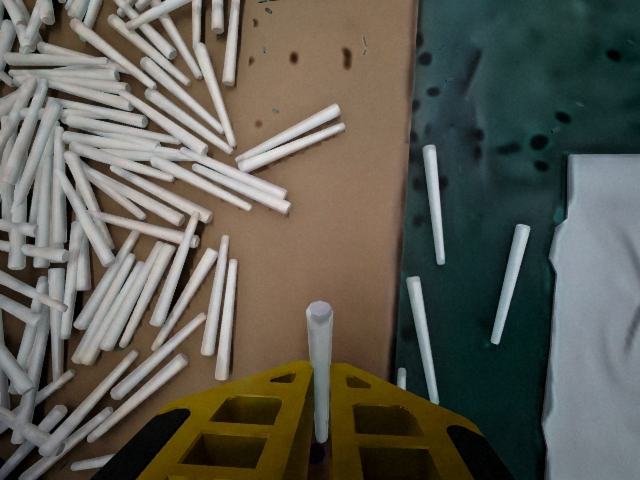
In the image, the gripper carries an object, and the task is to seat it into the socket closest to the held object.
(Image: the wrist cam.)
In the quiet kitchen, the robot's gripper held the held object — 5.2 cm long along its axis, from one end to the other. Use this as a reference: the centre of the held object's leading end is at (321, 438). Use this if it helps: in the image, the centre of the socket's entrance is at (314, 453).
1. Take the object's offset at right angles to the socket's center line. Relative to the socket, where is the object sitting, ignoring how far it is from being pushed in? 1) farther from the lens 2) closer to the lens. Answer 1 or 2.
1

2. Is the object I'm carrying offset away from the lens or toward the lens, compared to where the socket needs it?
It's offset away from the lens.

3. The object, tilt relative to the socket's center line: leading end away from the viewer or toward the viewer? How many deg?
5° away
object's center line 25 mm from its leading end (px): (320, 385)
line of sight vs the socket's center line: 32°
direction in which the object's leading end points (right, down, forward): [0.01, 0.84, 0.54]
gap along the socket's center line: 1 mm
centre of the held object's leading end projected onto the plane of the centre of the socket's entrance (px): (321, 440)
